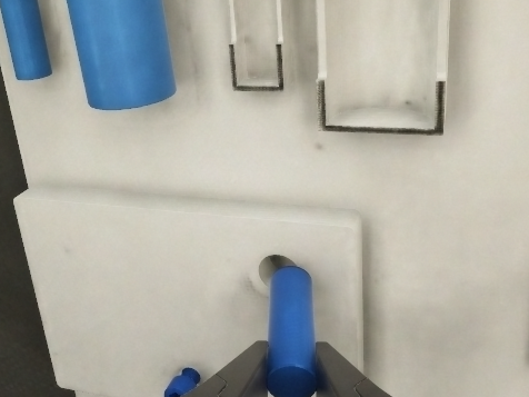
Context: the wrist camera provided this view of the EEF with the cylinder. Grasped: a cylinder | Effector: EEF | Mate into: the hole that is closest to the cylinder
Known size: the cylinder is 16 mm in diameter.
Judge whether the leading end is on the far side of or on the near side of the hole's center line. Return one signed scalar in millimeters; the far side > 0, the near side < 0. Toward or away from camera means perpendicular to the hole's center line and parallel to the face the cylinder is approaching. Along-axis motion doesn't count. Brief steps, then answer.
Leading end at [291, 282], hole at [279, 274]
Gap along the axis ≈ 4.3 mm
Pushed straight in, it lands at [293, 275]
Its miss has a component of 5.0 px to the near side
Scale that way ≈ 2.1 px/mm
Offset = 5.0 / 2.1 = 2.4 mm
Answer: -2.4
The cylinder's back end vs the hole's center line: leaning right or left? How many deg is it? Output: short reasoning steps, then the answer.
Leading end at [291, 282]
30 mm back along its center line: [291, 339]
If it were straight, that would be at [267, 332]
The difference has a component of 24.1 px right
At about 3.05 px/mm, that's 24.1 / 3.05 = 7.9 mm
Its back end leans asin(7.9 / 30) = 15° that way, so its leading end points left
Answer: right, 15°
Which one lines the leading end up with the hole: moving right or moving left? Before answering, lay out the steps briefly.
Leading end at [291, 282], hole at [279, 274]
Gap along the axis ≈ 4.3 mm
Pushed straight in, it lands at [293, 275]
Its miss has a component of 14.1 px right
Scale that way ≈ 2.62 px/mm
Offset = 14.1 / 2.62 = 5.4 mm
Answer: left
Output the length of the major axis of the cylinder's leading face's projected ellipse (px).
42 px
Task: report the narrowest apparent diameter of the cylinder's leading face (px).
34 px
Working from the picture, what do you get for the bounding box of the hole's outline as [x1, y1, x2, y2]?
[258, 255, 299, 292]
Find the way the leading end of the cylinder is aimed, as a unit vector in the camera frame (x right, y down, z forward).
[0.06, -0.42, 0.90]
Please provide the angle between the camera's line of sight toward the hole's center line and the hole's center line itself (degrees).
37°
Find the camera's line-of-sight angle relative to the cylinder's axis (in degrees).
38°
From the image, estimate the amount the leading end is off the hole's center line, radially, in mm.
5.9 mm
